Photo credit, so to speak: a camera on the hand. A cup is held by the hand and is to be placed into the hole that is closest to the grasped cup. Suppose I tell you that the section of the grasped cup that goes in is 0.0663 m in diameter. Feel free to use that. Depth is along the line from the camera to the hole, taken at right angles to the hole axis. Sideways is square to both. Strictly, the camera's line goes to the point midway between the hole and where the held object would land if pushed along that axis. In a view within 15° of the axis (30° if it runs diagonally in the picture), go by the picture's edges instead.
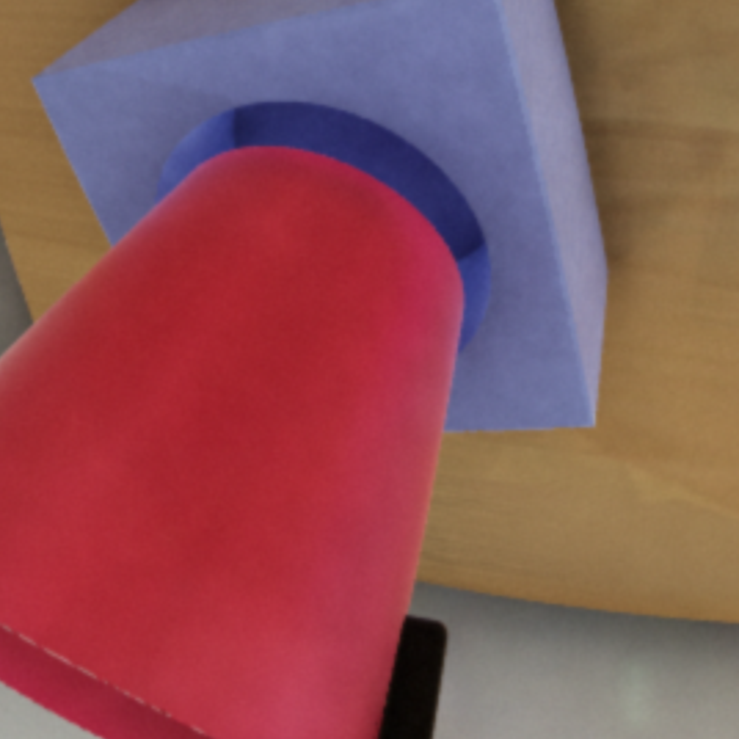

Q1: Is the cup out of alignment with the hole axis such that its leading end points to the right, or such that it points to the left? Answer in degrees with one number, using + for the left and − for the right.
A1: 0
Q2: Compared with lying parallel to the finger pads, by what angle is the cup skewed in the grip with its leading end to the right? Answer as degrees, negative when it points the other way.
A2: 8
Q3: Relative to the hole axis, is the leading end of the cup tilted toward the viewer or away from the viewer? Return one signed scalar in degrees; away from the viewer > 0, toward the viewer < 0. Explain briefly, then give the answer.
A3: Leading end at [312, 270]
50 mm back along its center line: [189, 501]
If it were straight, that would be at [199, 482]
The difference has a component of 24.8 px away from the viewer
At about 3.38 px/mm, that's 24.8 / 3.38 = 7.3 mm
Its tail end leans asin(7.3 / 50) = 8° that way, so its leading end points toward the viewer
So: -8
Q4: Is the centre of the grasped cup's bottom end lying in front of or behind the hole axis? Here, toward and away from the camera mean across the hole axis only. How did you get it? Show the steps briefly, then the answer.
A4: Leading end at [312, 270], hole at [314, 260]
Gap along the axis ≈ 6.3 mm
Pushed straight in, it lands at [323, 250]
Its miss has a component of 14.0 px toward the viewer
Scale that way ≈ 3.95 px/mm
Offset = 14.0 / 3.95 = 3.5 mm
So: in front
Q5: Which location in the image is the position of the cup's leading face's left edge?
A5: [176, 196]
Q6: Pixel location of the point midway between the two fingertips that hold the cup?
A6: [380, 646]
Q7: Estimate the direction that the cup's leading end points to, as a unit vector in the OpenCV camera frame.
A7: [0.33, -0.60, 0.73]
